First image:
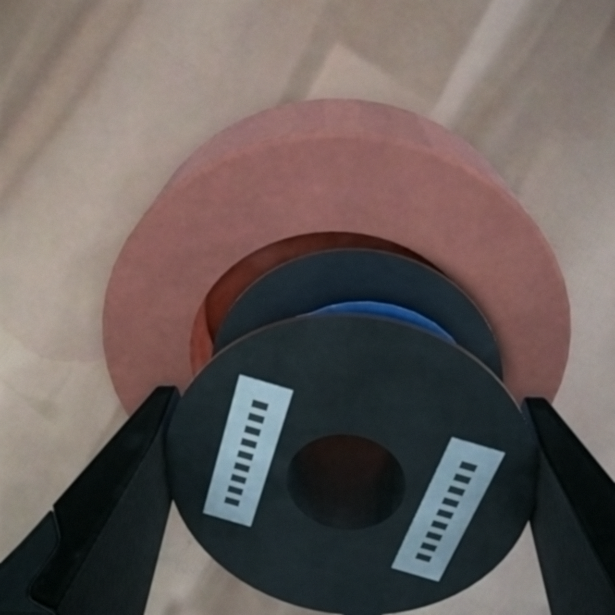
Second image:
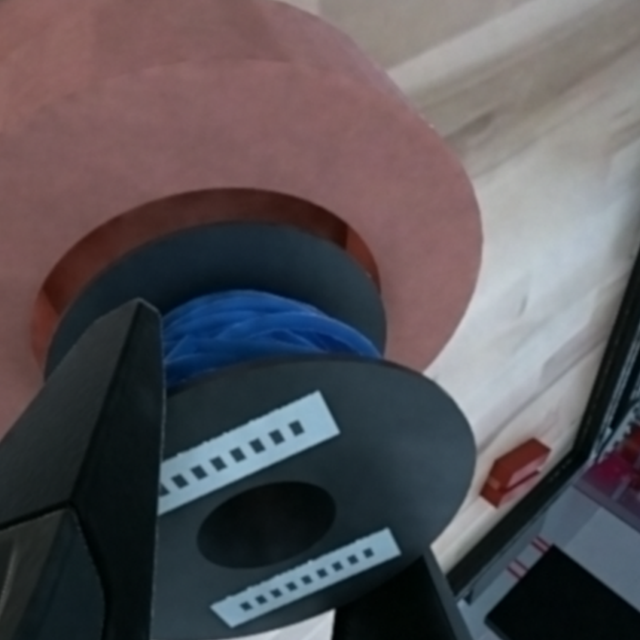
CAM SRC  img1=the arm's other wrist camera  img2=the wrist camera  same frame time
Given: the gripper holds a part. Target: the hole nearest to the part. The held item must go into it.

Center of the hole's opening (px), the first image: [333, 364]
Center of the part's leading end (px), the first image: [353, 385]
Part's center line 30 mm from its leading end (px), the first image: [347, 462]
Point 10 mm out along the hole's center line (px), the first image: [333, 389]
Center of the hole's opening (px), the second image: [212, 333]
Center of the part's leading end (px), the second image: [222, 368]
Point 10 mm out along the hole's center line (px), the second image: [220, 370]
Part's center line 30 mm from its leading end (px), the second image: [257, 492]
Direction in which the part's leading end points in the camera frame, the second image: [-0.21, -0.55, 0.81]
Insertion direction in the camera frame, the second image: [-0.17, -0.65, 0.74]
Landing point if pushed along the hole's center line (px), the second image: [218, 349]
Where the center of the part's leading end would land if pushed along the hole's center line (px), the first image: [352, 372]
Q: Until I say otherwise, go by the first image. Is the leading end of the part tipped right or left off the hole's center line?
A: Right
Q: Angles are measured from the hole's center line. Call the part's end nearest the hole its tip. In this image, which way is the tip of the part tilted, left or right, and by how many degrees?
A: Right, 4 degrees
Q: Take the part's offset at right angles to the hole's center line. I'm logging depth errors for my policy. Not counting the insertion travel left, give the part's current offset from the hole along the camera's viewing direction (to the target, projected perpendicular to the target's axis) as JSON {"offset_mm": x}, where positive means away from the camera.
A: {"offset_mm": 3}
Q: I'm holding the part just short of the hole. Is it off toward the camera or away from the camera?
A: It's off away from the camera.
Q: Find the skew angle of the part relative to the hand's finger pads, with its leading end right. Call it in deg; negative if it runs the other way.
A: 1
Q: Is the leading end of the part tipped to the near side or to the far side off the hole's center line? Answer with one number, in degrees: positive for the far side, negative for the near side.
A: 6
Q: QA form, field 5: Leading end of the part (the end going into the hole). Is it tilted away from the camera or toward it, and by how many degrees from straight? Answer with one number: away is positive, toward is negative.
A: 6°
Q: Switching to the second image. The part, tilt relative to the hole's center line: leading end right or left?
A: Left
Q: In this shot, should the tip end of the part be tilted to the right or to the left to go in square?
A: It should be tilted to the right.
